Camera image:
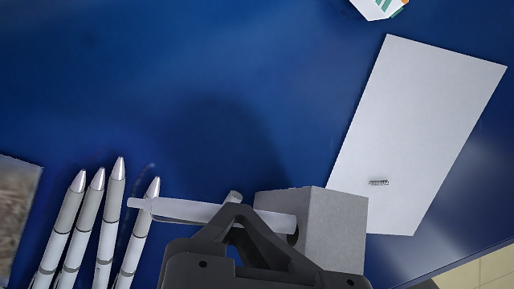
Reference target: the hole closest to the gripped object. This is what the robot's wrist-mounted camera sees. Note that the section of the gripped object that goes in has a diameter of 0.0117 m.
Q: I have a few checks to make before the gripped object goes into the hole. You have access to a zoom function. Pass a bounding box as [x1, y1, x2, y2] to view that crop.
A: [240, 189, 340, 289]
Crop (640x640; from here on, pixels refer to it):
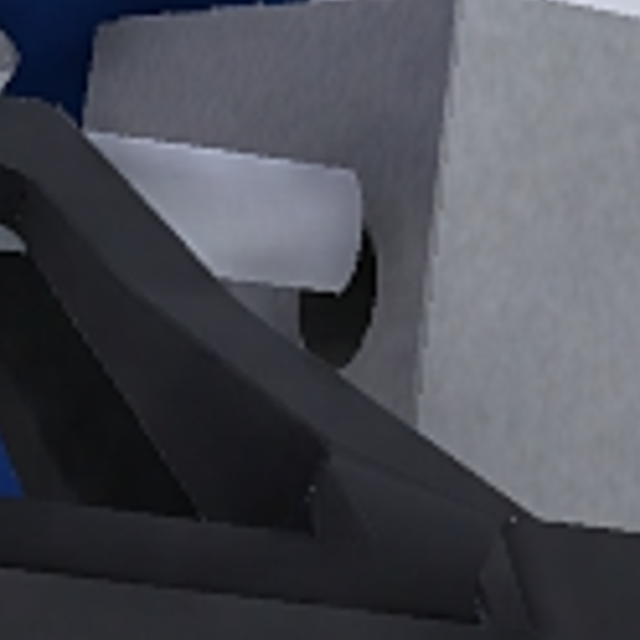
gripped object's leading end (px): (342, 230)
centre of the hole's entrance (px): (336, 289)
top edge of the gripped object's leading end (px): (348, 169)
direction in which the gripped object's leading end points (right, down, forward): [0.97, 0.17, 0.19]
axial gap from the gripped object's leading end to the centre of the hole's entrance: 1.9 mm
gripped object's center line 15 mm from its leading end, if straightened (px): (198, 207)

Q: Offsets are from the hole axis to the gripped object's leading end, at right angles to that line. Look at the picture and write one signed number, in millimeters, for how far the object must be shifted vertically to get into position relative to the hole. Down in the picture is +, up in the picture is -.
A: +5.5 mm

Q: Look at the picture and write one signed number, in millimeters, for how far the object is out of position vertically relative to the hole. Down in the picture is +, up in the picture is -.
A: -5.5 mm

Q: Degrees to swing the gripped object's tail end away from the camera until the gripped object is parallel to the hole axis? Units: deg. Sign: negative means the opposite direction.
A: -9.9

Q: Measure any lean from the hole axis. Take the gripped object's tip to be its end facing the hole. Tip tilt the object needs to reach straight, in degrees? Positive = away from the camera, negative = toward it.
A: +9.9°

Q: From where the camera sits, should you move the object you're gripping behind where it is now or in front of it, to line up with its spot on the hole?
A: Behind

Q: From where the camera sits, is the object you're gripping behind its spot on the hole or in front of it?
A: In front
